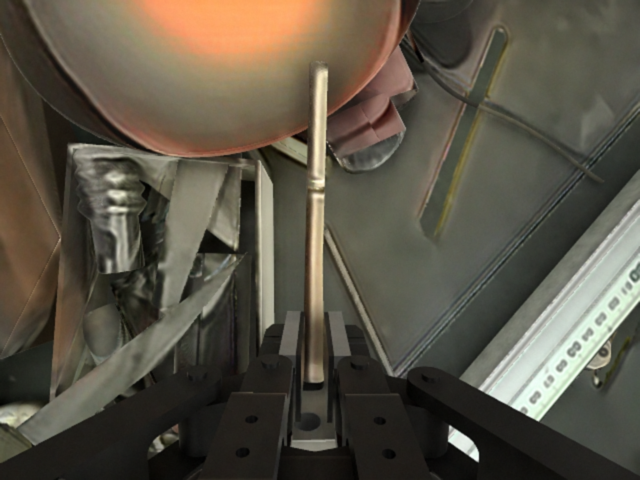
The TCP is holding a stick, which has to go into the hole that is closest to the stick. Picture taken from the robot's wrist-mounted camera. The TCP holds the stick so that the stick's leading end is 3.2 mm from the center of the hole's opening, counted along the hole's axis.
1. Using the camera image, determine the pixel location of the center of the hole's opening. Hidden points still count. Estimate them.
[308, 383]
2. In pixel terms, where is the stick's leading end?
[313, 379]
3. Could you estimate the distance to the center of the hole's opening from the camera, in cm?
17.0 cm
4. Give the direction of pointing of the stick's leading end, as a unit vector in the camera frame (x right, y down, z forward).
[-0.02, 0.97, 0.24]
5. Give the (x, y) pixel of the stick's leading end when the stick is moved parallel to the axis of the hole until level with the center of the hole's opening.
[313, 386]
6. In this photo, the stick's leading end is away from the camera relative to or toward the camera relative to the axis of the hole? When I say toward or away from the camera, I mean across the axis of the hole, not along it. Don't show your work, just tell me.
toward
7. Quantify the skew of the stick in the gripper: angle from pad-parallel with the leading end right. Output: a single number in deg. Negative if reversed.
0
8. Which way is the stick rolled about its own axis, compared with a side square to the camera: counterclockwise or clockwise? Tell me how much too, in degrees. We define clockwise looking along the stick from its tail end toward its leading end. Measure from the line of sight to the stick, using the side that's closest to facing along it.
1 deg counterclockwise
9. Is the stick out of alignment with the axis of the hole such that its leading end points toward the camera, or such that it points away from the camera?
toward
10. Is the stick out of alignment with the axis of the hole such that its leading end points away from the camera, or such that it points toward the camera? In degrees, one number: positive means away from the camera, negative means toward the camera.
-2
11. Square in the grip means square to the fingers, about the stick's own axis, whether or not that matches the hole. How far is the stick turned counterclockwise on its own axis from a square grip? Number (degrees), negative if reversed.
1
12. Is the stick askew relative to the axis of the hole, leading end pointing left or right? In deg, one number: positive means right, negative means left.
-1
